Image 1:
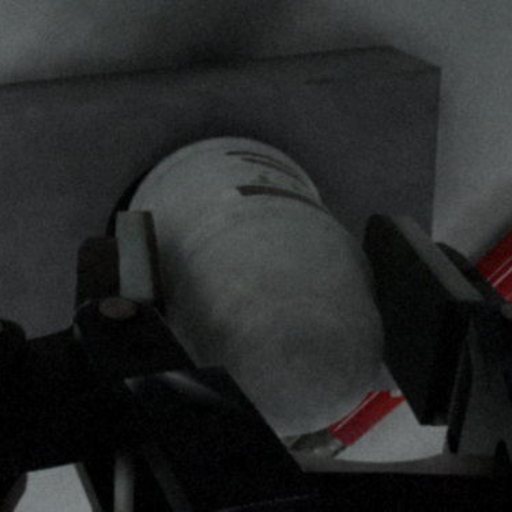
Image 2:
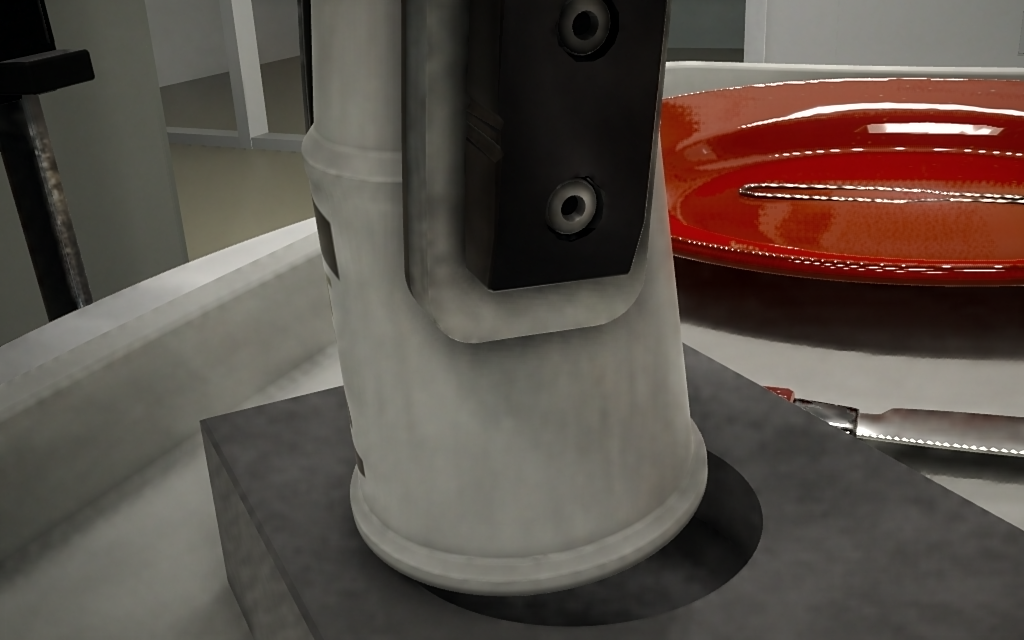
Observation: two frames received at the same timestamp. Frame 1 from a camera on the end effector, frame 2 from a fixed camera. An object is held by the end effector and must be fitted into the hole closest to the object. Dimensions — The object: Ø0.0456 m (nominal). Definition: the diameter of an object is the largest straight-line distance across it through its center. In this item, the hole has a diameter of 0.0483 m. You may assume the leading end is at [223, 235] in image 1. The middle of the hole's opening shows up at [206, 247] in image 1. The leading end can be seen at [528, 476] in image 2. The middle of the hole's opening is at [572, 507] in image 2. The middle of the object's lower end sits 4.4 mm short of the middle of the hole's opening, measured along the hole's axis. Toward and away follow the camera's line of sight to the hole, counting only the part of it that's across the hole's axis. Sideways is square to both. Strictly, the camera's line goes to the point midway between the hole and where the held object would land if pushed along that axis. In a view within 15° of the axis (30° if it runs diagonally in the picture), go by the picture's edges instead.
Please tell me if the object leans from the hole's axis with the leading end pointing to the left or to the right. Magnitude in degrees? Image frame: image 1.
0 degrees

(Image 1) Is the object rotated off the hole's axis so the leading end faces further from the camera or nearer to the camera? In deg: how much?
7 degrees further

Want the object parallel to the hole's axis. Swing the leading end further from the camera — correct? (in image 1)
No

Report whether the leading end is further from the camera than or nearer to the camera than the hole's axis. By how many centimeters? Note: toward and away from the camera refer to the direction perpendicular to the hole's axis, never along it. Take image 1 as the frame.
0.3 cm nearer

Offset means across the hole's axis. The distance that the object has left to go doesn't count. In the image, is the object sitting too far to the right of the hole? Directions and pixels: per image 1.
Yes
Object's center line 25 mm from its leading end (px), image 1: [243, 269]
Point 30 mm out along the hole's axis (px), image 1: [235, 303]
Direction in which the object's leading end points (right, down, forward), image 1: [-0.01, -0.25, 0.97]
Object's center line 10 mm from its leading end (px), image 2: [519, 410]
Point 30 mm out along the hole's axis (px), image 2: [565, 290]
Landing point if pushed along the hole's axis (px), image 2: [529, 505]
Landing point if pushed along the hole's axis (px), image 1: [219, 228]

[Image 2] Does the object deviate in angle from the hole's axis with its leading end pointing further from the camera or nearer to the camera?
Further

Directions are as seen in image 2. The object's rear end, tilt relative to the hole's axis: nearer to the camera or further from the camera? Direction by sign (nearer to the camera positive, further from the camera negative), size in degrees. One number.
6
